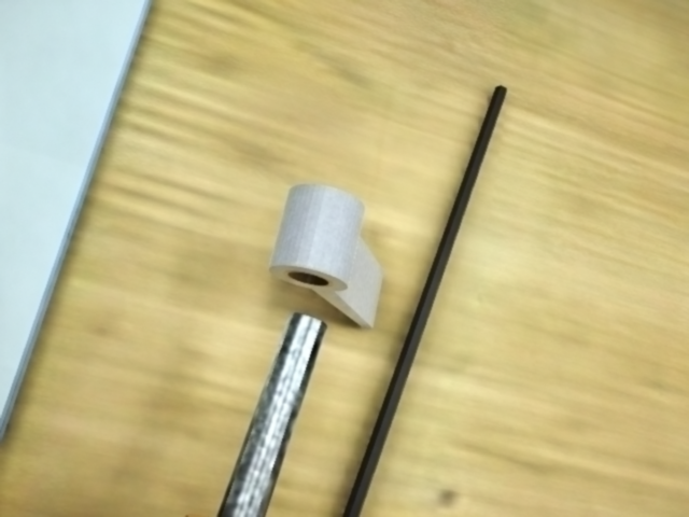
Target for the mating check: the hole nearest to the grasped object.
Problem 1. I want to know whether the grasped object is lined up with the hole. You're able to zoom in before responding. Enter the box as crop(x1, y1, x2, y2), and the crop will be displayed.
crop(220, 250, 450, 480)
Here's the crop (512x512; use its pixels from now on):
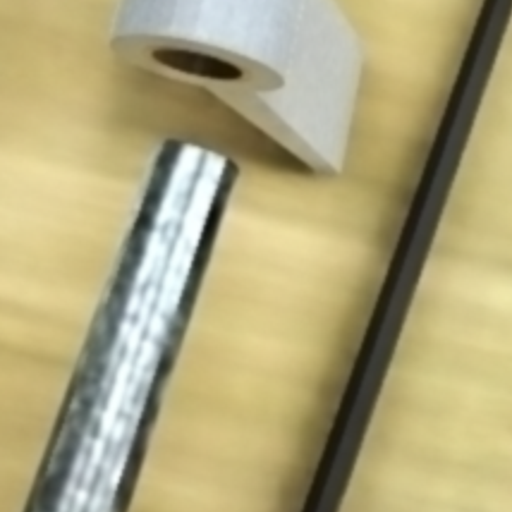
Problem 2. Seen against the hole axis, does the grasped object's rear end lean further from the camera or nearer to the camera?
nearer
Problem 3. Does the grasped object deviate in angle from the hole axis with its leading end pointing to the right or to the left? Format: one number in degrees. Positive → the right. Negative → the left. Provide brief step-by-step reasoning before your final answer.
Leading end at (197, 156)
30 mm back along its center line: (107, 421)
If it were straight, that would be at (134, 428)
The difference has a component of 28.0 px to the left
At about 9.47 px/mm, that's 28.0 / 9.47 = 3.0 mm
Its rear end leans asin(3.0 / 30) = 6° that way, so its leading end points to the right
Answer: 6
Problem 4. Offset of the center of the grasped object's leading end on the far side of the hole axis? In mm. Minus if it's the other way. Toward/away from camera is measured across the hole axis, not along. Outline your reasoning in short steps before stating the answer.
Leading end at (197, 156), hole at (197, 64)
Gap along the axis ≈ 10.9 mm
Pushed straight in, it lands at (219, 65)
Its miss has a component of 4.2 px nearer to the camera
Scale that way ≈ 2.0 px/mm
Offset = 4.2 / 2.0 = 2.1 mm
Answer: -2.1
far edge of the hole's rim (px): (195, 74)
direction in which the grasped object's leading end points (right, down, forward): [0.29, -0.88, 0.38]
